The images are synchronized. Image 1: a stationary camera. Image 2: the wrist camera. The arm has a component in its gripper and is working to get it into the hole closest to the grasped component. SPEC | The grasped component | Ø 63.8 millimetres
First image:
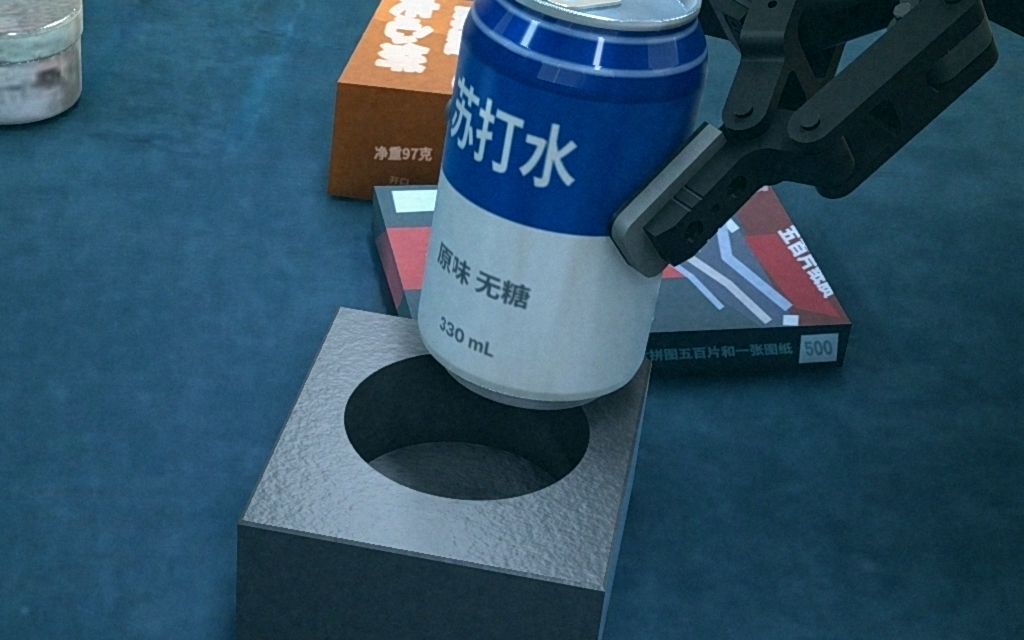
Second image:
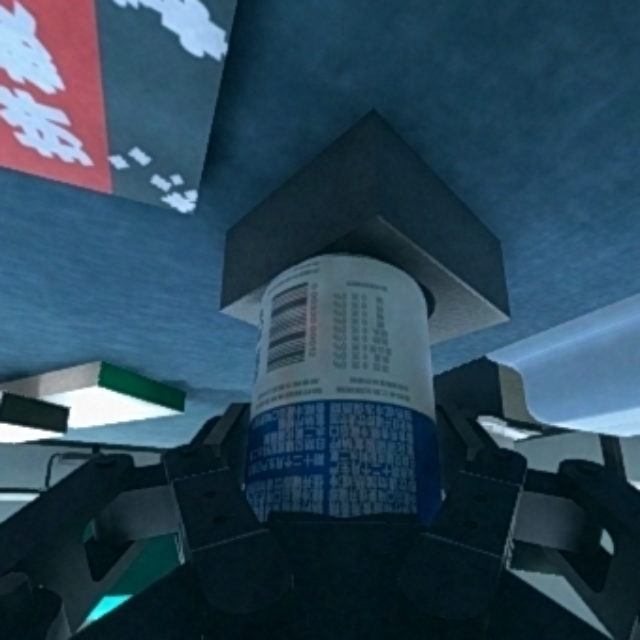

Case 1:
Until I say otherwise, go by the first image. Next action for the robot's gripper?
Swing the component's tail end 3.8° left and 4.2° to the near side, pivoting on its leading end. Shift the component 14.2 mm left and 23.5 mm to the near side. Then guide it straight in.
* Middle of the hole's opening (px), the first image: (467,422)
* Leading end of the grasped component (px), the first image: (525,363)
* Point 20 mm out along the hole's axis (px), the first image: (473,362)
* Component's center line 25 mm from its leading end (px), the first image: (540,286)
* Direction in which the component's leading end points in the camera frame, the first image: [-0.16, 0.86, 0.49]
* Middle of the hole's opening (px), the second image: (361,312)
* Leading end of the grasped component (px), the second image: (342,293)
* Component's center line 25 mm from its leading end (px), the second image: (342,348)
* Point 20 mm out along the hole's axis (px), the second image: (362,352)
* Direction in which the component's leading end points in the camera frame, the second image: [0.02, -0.93, 0.38]
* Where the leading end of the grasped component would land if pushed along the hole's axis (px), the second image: (342,282)
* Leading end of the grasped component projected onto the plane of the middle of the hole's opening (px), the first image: (523,378)
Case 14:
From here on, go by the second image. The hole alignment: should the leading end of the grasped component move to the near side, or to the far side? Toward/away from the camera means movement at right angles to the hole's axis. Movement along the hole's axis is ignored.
Far side
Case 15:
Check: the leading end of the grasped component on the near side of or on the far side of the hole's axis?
Near side
